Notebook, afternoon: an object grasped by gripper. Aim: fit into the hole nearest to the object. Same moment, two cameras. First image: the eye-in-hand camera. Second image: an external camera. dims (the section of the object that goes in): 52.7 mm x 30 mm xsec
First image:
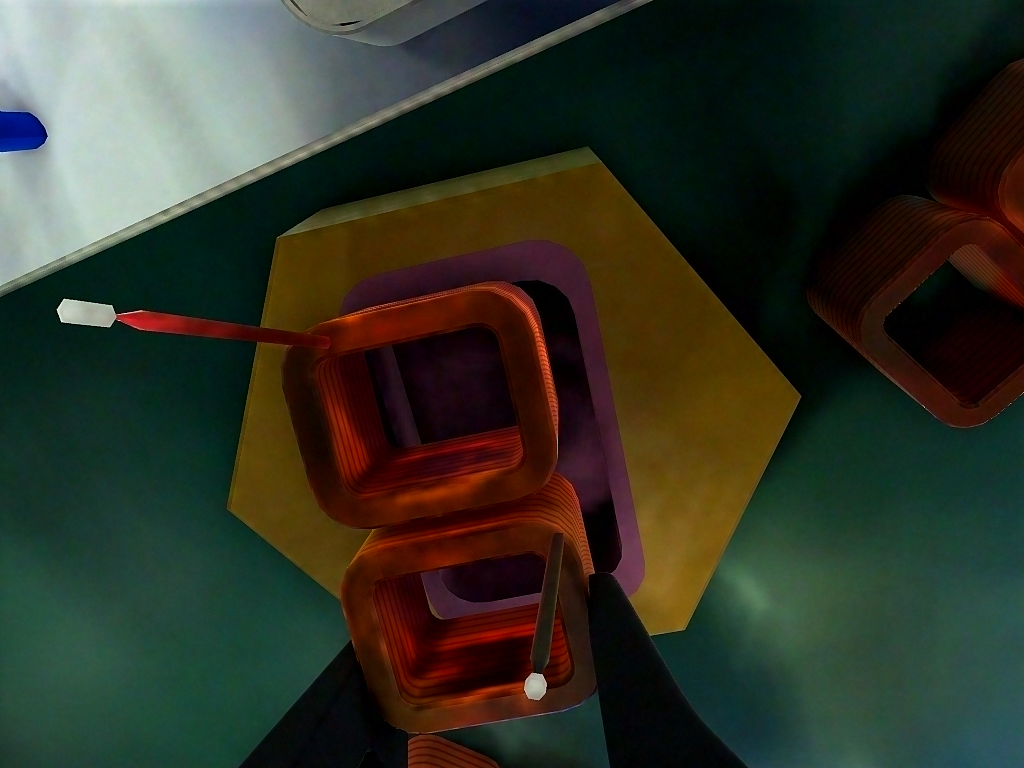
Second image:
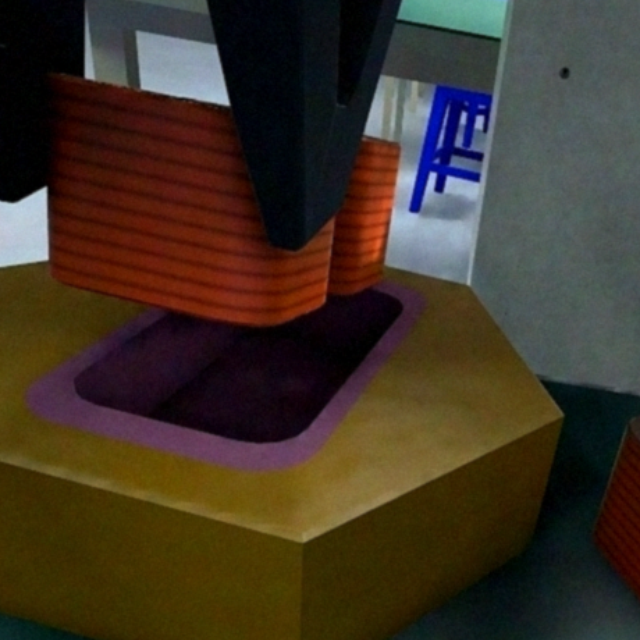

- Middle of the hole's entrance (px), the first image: [502, 456]
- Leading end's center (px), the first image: [469, 470]
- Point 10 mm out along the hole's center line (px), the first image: [500, 488]
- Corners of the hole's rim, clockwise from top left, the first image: [356, 316], [565, 271], [628, 577], [450, 608]
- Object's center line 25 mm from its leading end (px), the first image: [441, 535]
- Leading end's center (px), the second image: [244, 278]
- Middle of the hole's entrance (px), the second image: [263, 337]
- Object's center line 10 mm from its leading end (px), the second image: [249, 208]
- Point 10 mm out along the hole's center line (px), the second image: [263, 273]
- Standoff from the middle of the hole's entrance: 7.4 mm
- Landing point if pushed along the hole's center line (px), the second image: [245, 324]
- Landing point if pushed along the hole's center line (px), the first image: [472, 447]
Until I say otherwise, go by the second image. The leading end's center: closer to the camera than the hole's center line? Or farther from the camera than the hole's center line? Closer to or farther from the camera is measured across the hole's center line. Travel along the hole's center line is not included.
Farther
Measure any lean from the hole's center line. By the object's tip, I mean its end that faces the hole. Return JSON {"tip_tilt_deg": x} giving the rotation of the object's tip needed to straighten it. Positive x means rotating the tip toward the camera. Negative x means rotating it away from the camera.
{"tip_tilt_deg": -10.9}
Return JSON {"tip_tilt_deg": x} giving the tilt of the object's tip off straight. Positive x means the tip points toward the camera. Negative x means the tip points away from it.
{"tip_tilt_deg": 10.9}
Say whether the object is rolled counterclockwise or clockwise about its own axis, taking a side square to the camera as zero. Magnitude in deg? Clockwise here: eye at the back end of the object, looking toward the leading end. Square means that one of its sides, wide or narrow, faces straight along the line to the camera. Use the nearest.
25.1 deg clockwise
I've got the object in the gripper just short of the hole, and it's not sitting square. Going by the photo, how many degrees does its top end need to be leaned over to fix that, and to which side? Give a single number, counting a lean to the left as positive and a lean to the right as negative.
5.0°
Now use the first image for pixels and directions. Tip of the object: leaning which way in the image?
Right
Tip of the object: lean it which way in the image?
Left
